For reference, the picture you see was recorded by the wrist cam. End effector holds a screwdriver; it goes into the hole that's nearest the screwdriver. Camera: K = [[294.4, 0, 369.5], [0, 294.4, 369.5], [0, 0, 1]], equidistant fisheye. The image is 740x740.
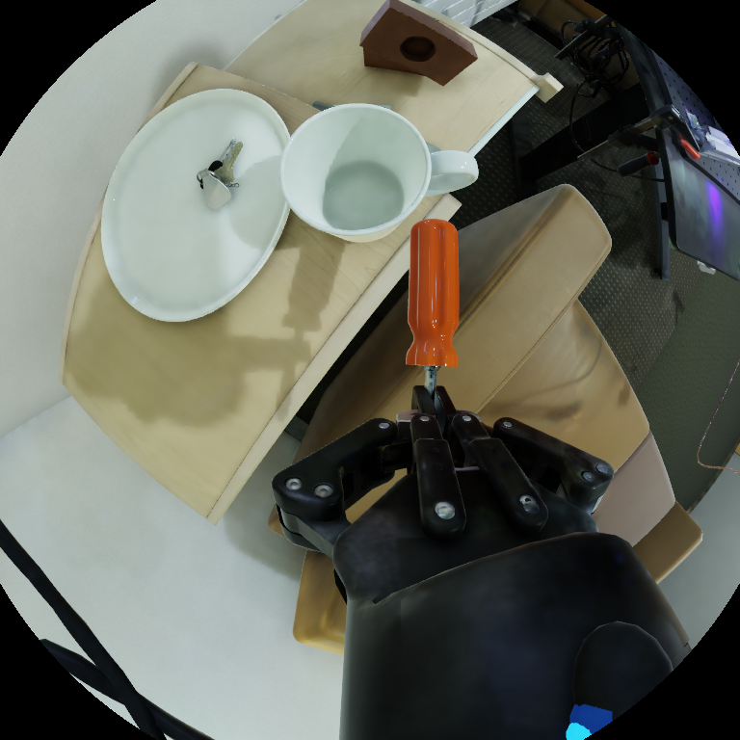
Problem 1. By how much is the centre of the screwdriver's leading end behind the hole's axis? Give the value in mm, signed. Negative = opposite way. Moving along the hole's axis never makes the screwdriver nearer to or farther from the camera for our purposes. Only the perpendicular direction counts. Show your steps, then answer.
Leading end at x=433, y=226, hole at x=417, y=49
Gap along the axis ≈ 205.1 mm
Pushed straight in, it lands at x=421, y=56
Its miss has a component of 7.2 px away from the viewer
Scale that way ≈ 0.78 px/mm
Offset = 7.2 / 0.78 = 9.2 mm
Answer: +9.2
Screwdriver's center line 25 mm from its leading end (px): x=434, y=263
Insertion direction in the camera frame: [0.04, -1.00, -0.01]
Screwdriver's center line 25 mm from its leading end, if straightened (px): x=434, y=263
